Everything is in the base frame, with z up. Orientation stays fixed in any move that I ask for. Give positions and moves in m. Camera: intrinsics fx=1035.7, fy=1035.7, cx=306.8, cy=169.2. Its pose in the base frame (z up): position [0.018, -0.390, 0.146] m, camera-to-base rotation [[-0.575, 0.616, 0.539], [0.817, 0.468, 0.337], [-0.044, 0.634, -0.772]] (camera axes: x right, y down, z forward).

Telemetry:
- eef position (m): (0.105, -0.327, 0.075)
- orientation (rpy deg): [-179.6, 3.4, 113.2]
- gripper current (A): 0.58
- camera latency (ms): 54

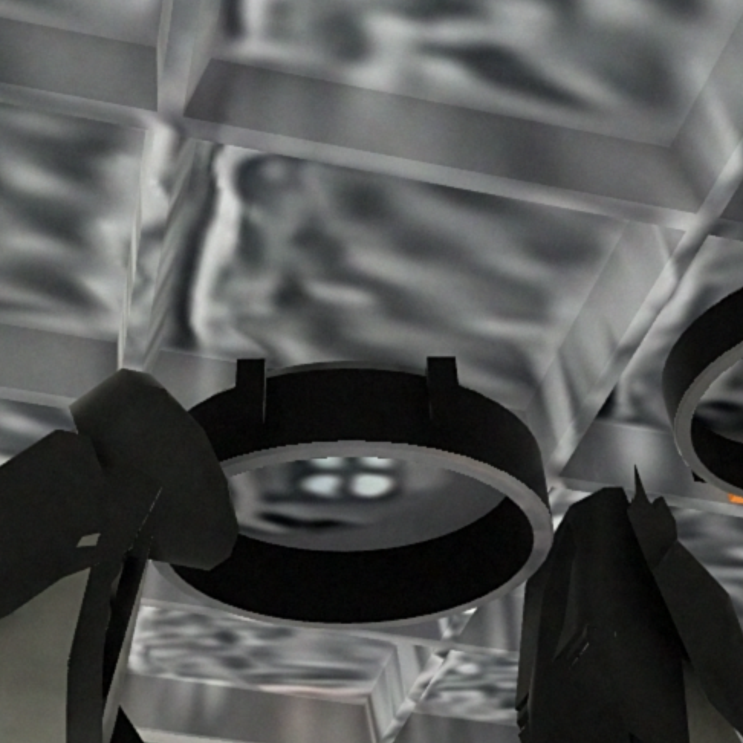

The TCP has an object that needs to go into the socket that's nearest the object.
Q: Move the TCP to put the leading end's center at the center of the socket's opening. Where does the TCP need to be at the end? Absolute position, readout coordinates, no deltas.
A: (0.104, -0.321, 0.051)

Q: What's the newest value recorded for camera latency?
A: 54 ms

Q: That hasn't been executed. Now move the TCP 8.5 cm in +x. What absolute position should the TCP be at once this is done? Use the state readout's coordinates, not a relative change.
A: (0.190, -0.327, 0.075)
